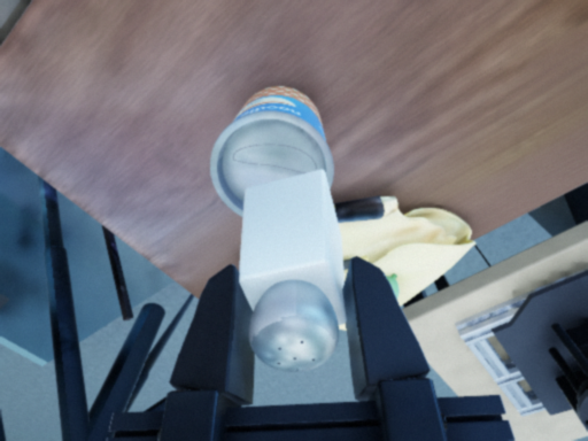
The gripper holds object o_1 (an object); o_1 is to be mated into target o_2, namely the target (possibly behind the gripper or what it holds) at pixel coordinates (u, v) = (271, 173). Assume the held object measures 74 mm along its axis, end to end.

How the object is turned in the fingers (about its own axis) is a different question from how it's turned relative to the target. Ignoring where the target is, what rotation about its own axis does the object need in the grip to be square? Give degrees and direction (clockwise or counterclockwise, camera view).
10° clockwise

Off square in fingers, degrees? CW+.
-10°

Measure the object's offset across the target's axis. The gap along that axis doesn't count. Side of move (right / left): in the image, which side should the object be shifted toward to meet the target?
Left
